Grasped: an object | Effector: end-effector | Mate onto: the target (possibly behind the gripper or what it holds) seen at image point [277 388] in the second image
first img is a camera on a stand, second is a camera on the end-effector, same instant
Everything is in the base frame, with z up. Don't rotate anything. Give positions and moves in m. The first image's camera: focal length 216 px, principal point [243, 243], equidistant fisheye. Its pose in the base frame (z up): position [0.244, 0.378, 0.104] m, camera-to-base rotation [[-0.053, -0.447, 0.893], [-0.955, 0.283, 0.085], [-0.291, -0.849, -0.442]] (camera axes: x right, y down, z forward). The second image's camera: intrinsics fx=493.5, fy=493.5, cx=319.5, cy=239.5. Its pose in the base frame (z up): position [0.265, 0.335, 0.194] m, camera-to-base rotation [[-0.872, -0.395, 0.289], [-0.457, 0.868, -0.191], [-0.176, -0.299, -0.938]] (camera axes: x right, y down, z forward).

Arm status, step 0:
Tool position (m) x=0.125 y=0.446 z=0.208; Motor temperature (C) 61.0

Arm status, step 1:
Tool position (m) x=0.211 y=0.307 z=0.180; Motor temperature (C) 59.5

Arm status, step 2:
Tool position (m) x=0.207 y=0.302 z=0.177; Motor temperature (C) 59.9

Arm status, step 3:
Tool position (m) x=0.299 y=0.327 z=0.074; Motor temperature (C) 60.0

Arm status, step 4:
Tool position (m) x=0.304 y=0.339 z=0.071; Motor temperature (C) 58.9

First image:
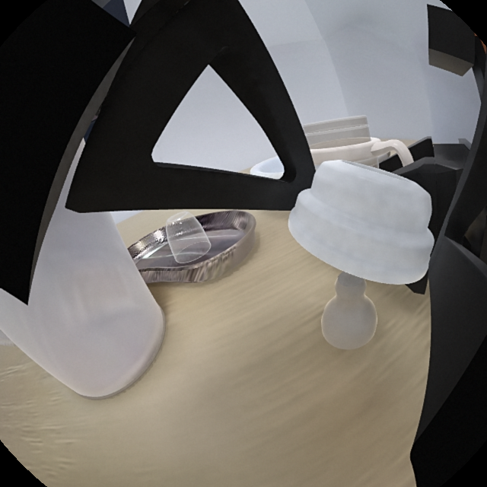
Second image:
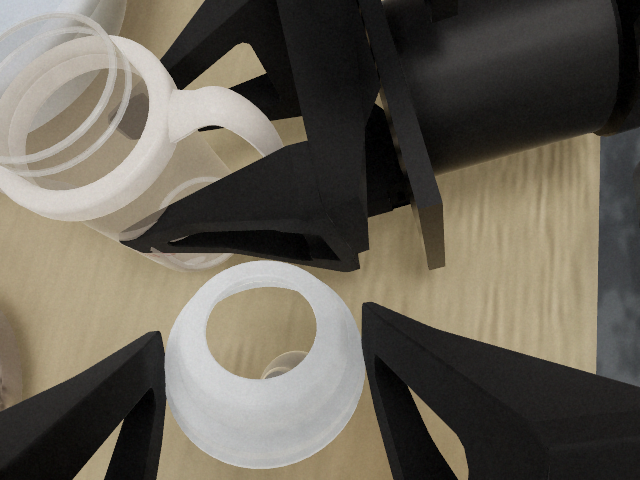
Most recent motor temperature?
58.9 C

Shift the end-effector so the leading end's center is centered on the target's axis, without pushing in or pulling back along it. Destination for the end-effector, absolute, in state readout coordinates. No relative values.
x=0.302 y=0.345 z=0.071

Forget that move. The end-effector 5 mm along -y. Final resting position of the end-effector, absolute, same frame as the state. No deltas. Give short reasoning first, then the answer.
Now at x=0.304 y=0.339 z=0.071
Move by x=0.000 y=-0.005 z=0.000
x: 0.304 + 0.000 = 0.304
y: 0.339 - 0.005 = 0.334
z: 0.071 + 0.000 = 0.071
So: x=0.304 y=0.334 z=0.071

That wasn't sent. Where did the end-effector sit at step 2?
x=0.207 y=0.302 z=0.177
